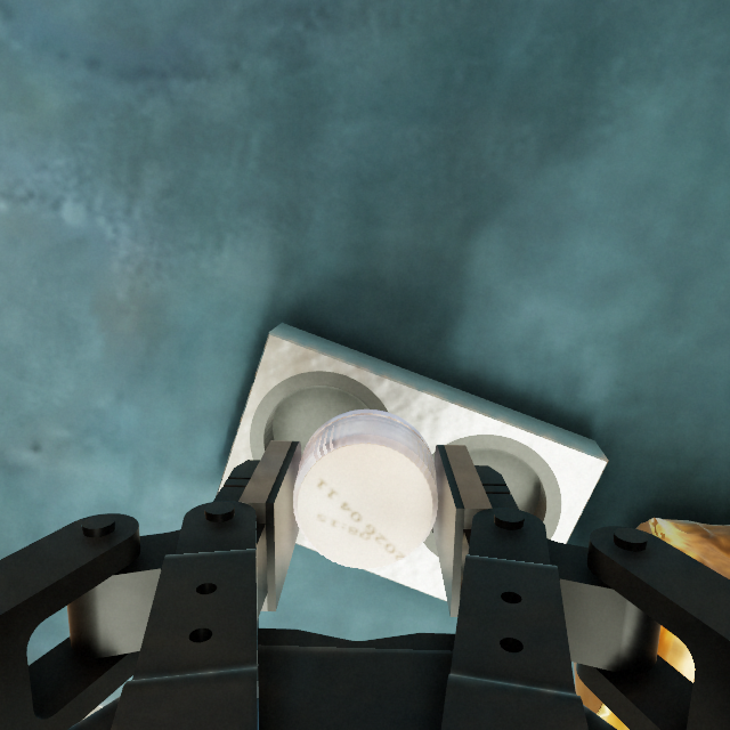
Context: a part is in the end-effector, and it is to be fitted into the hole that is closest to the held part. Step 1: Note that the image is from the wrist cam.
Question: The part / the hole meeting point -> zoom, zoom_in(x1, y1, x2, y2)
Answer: zoom_in(160, 250, 560, 650)
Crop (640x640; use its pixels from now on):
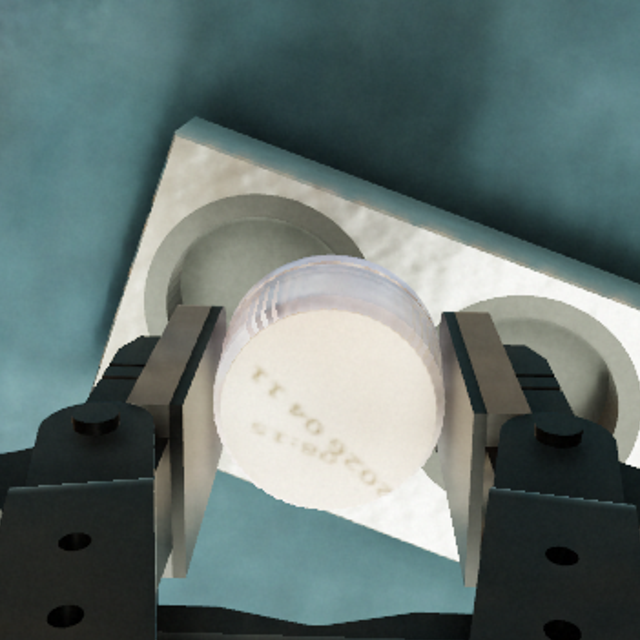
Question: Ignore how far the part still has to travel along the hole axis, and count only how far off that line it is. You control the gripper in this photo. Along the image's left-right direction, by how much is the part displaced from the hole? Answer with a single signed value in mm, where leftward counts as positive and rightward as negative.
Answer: -13.7 mm
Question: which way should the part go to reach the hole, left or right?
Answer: left
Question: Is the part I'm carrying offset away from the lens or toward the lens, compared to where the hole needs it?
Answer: It's offset toward the lens.
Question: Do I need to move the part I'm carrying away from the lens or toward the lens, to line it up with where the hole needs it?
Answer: I need to move it away from the lens.
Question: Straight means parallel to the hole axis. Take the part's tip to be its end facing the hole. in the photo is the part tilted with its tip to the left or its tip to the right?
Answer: left
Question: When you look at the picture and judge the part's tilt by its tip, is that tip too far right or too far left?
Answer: The tip is too far left.
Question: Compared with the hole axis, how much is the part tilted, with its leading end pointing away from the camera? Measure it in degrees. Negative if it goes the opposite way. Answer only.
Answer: 2.5
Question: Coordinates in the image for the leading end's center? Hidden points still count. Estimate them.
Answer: (331, 358)
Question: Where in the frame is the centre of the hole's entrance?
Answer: (260, 309)
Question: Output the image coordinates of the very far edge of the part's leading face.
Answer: (296, 451)
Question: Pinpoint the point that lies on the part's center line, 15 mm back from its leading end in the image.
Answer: (330, 400)
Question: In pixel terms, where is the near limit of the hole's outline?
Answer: (291, 223)
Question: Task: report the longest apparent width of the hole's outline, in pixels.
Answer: 192 px
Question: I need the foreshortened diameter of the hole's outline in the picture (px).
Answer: 178 px
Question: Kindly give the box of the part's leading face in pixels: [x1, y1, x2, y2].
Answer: [224, 255, 439, 456]
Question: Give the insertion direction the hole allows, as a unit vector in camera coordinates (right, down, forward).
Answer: [0.11, -0.23, 0.97]
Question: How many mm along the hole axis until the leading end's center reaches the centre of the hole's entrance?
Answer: 22.4 mm
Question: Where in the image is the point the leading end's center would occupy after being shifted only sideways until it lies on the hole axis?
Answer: (235, 361)
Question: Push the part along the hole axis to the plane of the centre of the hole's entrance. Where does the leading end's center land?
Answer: (345, 306)
